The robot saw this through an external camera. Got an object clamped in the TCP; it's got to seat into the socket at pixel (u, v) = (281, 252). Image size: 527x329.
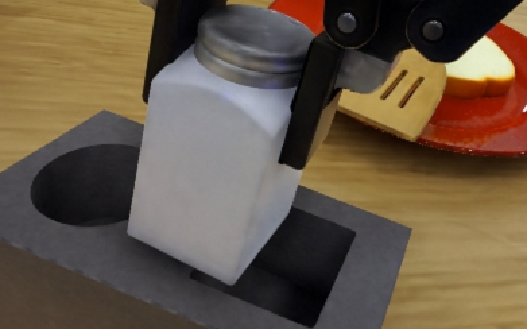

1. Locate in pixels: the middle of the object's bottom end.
(214, 223)

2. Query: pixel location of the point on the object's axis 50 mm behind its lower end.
(249, 82)

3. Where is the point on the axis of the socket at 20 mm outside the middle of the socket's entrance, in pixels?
(291, 203)

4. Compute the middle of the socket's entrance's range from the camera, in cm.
16.9 cm

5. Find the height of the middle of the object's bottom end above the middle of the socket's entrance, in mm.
3 mm

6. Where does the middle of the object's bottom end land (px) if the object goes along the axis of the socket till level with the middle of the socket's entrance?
(214, 229)

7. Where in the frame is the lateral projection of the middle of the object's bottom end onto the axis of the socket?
(282, 246)

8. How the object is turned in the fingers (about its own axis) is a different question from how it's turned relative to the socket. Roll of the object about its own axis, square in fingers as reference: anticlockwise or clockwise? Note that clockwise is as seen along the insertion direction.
Clockwise

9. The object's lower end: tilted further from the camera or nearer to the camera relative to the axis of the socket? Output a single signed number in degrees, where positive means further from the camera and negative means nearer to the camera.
-3

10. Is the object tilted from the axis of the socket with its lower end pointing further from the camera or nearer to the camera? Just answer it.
Nearer

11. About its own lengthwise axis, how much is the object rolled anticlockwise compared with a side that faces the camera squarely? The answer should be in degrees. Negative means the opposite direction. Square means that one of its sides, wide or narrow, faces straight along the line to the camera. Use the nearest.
-24

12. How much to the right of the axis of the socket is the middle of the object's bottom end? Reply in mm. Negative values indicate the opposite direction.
-21

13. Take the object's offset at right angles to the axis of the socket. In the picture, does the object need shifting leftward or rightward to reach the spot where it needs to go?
It needs shifting rightward.

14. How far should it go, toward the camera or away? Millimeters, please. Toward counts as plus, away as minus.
+7 mm

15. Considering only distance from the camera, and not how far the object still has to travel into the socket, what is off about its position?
It is too far from the camera

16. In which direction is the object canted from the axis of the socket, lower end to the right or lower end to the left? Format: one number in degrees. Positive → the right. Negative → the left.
-4

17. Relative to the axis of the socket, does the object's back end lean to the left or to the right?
Right

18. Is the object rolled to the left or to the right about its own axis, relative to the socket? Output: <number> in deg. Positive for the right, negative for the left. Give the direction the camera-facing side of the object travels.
-2

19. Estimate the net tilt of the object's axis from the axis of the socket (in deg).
5°
